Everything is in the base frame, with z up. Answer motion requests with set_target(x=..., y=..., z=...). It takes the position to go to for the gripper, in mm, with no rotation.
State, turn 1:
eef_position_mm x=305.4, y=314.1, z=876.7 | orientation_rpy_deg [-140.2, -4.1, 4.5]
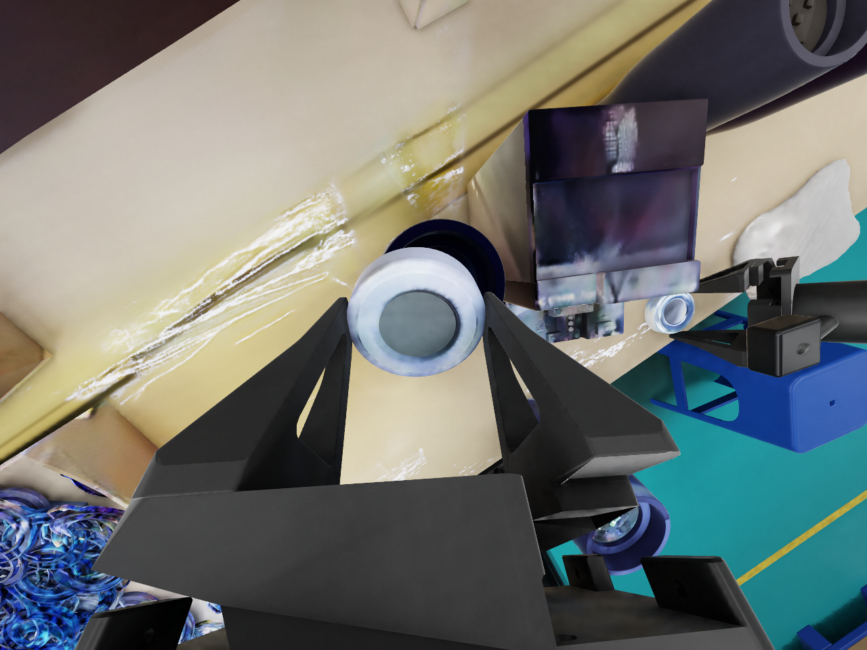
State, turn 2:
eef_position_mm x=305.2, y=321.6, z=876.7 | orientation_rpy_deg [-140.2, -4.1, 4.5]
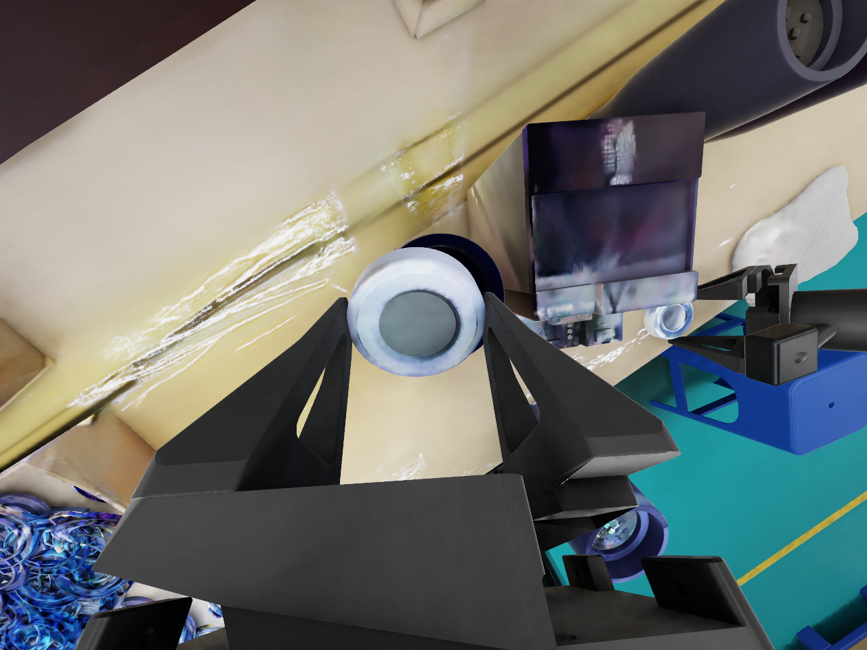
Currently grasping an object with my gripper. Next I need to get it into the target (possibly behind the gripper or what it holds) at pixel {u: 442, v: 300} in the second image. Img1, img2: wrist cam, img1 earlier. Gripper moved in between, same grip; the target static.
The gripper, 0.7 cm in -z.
set_target(x=305.2, y=321.6, z=869.7)
